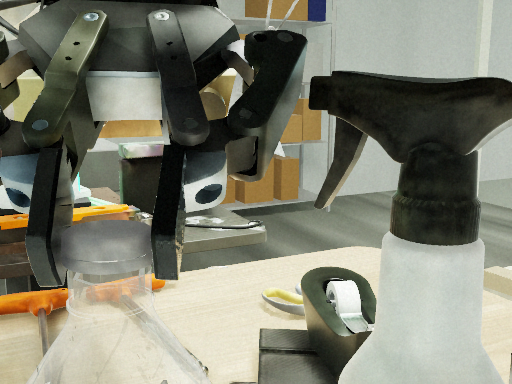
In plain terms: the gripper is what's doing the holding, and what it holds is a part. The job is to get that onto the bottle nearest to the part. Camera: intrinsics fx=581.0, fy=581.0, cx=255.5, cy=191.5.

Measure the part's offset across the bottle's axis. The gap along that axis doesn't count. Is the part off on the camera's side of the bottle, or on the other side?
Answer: the camera's side

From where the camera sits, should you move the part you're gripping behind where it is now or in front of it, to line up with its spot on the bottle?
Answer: Behind

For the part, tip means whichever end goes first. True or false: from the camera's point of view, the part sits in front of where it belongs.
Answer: True
